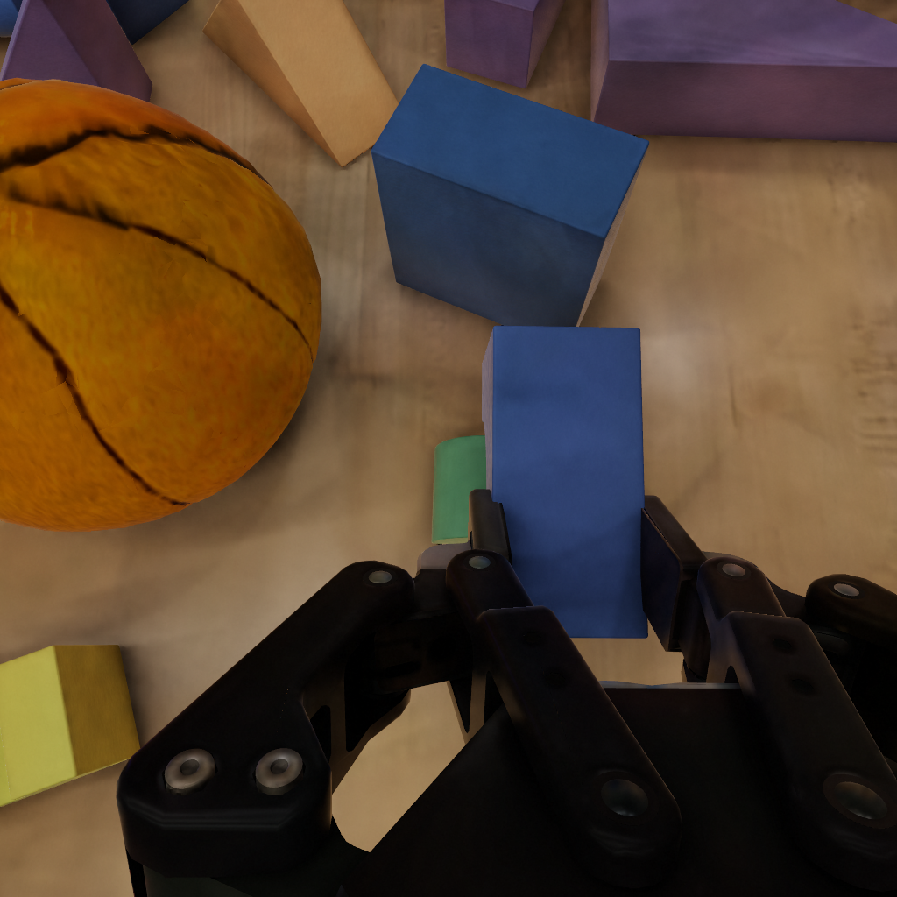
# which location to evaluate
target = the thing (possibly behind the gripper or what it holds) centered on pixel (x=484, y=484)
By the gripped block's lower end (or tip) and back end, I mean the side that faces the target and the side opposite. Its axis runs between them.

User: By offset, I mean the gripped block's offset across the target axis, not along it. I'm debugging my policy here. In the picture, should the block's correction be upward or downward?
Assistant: Upward
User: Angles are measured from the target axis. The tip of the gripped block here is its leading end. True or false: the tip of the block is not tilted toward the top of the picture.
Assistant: False
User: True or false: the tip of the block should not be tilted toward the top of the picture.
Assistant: True
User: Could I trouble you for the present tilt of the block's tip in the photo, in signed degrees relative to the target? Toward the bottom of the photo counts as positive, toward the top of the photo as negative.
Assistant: -10.5°
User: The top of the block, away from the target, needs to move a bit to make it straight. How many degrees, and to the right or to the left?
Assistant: 3.3° to the left
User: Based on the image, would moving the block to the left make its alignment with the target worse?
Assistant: No
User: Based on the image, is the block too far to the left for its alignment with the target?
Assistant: No
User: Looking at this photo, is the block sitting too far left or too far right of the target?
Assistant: It's sitting too far right.
